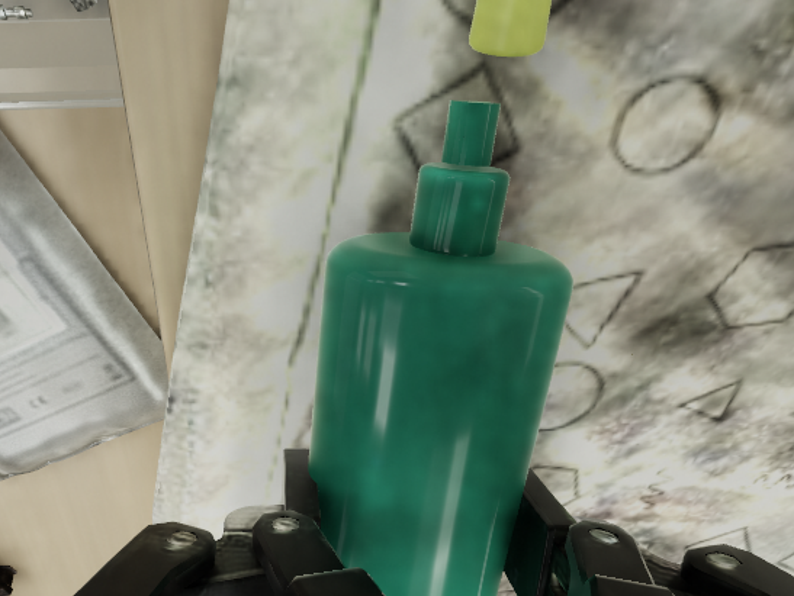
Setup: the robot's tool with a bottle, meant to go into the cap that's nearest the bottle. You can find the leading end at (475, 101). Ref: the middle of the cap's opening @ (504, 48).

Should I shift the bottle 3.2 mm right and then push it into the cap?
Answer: No. Tilt the bottle's back end 16° away from the camera, pivoting on its leading end. Then make that move, and push it straight in.
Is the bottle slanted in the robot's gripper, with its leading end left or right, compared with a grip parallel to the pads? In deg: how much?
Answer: 0°
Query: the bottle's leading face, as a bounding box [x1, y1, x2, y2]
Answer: [450, 100, 500, 103]
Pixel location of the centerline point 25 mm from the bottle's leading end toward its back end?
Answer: (452, 245)
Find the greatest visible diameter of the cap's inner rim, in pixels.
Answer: 61
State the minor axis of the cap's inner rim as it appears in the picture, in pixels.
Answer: 16
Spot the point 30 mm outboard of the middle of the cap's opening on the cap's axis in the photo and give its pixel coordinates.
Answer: (472, 218)
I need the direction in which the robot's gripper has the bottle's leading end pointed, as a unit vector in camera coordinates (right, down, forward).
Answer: [0.06, -0.90, -0.43]
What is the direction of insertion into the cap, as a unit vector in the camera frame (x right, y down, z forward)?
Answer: [0.00, -0.76, -0.65]
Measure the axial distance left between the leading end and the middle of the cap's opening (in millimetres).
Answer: 8.8
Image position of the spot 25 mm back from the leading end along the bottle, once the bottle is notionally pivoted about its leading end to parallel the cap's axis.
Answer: (452, 233)
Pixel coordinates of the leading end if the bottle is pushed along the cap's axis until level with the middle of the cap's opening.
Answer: (484, 46)
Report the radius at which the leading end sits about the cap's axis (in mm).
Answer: 3.2
